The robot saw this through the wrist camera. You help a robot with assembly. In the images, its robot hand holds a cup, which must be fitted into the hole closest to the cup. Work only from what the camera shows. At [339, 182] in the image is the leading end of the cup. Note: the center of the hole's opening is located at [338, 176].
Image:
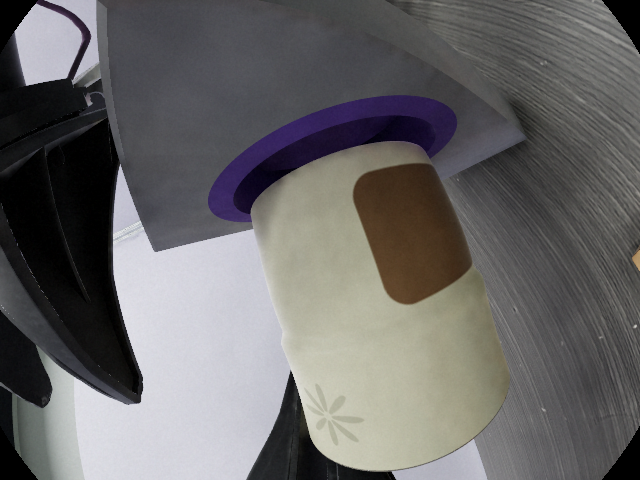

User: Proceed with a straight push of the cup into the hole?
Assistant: Not yet. Move the cup 4.3 mm toward the camera. Then push it straight in.
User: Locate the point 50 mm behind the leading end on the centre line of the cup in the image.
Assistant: [383, 318]
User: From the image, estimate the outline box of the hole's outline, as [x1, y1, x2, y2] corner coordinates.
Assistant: [233, 115, 435, 215]
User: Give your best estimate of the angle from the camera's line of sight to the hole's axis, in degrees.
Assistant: 73°
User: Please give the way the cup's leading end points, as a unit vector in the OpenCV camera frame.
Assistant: [-0.31, -0.95, 0.09]
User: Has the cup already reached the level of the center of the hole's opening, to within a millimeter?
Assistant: yes
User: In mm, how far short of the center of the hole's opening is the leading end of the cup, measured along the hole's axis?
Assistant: 1.0 mm
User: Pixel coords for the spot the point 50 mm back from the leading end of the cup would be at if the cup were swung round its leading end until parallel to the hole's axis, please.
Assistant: [385, 317]
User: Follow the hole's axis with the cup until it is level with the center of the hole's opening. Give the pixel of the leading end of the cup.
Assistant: [338, 180]
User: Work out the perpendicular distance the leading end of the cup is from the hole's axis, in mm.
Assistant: 4.3 mm
